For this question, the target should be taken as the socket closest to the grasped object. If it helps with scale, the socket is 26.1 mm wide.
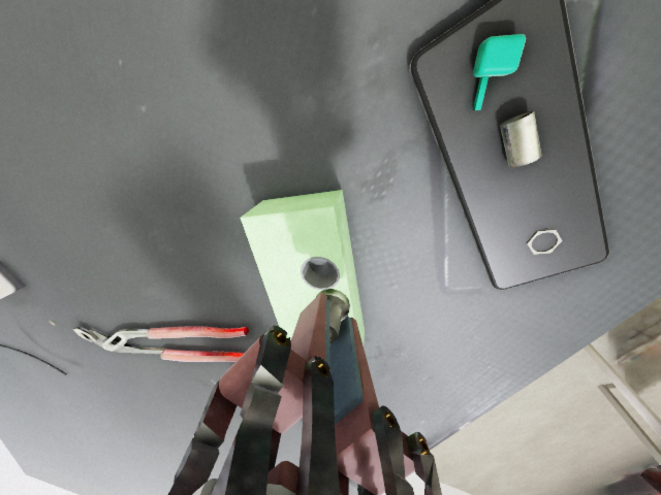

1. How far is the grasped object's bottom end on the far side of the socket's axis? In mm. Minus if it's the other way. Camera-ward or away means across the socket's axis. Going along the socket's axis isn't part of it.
5.4

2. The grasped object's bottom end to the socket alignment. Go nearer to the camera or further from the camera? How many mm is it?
Nearer, 5.4 mm

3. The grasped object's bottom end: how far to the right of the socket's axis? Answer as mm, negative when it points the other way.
14.5

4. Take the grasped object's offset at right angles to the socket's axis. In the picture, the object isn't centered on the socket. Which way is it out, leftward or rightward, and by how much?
Rightward, 14.5 mm
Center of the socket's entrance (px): (319, 274)
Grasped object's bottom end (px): (332, 303)
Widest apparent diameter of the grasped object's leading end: 36 px
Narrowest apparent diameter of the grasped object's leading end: 27 px
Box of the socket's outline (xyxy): [302, 258, 337, 288]
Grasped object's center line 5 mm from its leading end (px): (331, 308)
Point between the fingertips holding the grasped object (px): (328, 320)
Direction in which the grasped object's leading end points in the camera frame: [0.19, -0.46, 0.87]
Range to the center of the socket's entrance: 18.4 cm
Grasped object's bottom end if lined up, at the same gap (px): (313, 290)
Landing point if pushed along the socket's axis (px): (336, 285)
